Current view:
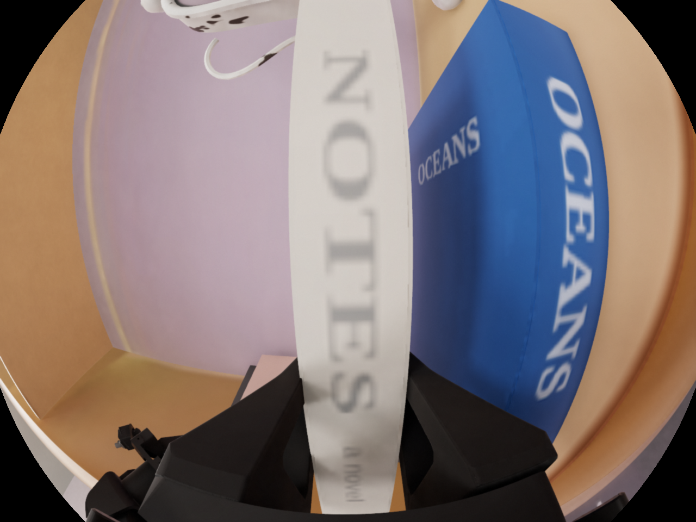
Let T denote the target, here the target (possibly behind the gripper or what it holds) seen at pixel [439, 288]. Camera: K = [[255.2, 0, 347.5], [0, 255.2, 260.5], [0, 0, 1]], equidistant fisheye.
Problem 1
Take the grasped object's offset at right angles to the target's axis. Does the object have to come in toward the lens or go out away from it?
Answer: in

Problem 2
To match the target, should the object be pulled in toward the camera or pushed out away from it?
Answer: Pulled in

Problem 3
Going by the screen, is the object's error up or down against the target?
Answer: The error is up on the screen.

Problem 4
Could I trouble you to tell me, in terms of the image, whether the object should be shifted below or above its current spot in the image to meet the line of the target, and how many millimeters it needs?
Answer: Below, 3 mm
